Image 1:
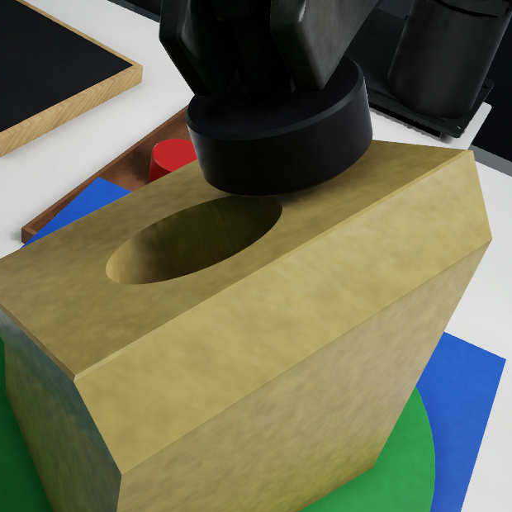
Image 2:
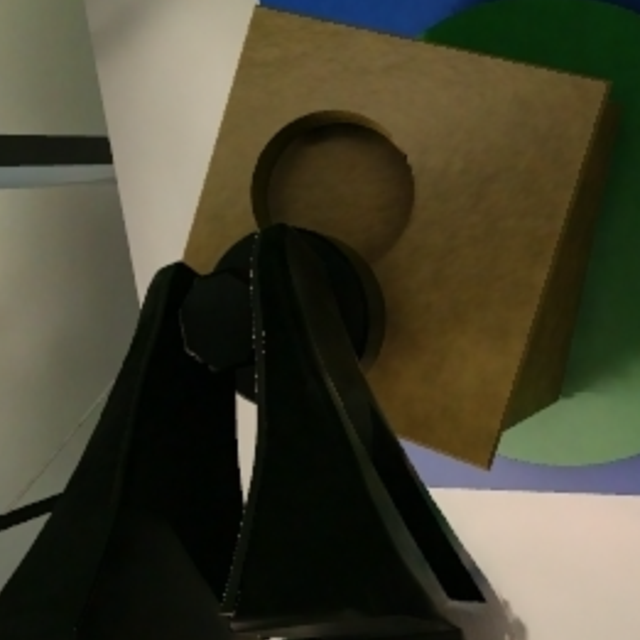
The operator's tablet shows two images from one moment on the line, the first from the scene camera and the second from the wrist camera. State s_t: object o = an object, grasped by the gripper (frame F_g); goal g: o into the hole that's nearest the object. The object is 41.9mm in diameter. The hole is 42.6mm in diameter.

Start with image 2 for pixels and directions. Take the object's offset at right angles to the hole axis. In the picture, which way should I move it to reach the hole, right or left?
right
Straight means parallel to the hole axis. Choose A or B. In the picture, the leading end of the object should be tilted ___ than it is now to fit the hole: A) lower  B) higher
B
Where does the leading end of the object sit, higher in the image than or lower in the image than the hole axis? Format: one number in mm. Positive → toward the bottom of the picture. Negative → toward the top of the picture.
31
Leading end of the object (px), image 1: x=286, y=150
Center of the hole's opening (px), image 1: x=193, y=236
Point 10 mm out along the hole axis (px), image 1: x=177, y=196
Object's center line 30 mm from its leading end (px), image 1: x=257, y=30
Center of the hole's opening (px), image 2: x=330, y=191
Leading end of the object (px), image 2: x=304, y=315
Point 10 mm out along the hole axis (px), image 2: x=324, y=189
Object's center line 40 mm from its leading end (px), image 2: x=228, y=319
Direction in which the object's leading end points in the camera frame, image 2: [0.43, 0.11, 0.90]
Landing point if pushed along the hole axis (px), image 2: x=309, y=312
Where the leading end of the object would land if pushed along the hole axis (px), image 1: x=294, y=175
